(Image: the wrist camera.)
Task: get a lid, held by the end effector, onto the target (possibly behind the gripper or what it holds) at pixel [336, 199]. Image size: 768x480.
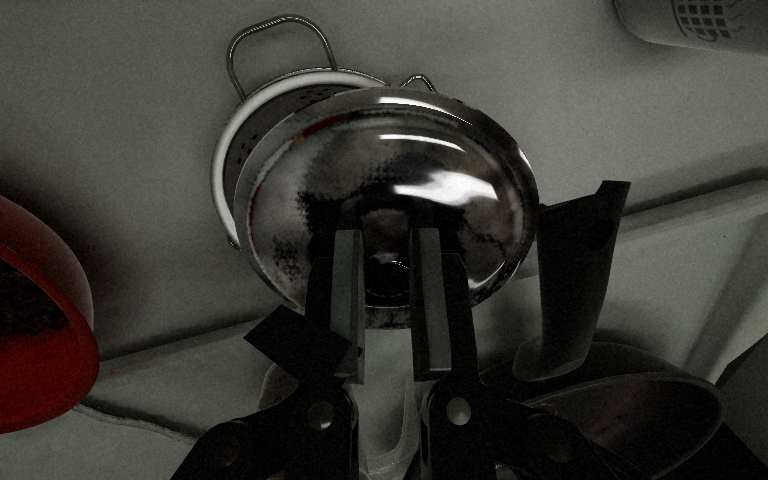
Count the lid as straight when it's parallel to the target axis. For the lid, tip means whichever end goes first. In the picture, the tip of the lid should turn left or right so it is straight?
left

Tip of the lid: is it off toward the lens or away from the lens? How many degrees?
Toward the lens, 5°

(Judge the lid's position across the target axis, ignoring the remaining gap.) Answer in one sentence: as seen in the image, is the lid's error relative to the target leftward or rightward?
Its error is rightward.

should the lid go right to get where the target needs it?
no

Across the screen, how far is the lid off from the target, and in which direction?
16.2 mm to the right

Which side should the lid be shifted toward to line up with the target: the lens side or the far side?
the far side

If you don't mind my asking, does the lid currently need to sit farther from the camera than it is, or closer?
farther

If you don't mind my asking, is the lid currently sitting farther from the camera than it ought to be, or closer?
closer
